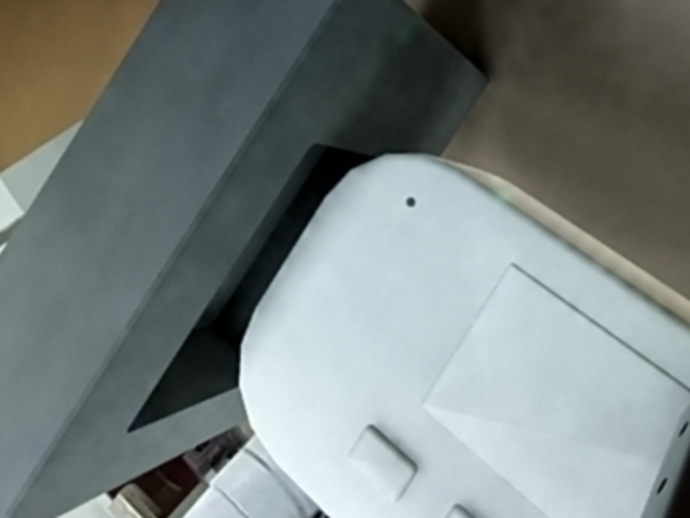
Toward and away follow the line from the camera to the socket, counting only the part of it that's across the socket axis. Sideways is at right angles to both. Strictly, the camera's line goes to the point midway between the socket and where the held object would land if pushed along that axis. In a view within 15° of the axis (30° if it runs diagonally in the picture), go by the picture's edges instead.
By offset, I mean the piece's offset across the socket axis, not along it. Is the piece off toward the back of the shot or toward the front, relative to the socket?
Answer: Toward the back
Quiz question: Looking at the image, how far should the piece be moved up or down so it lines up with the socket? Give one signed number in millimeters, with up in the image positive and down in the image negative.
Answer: -14.3 mm
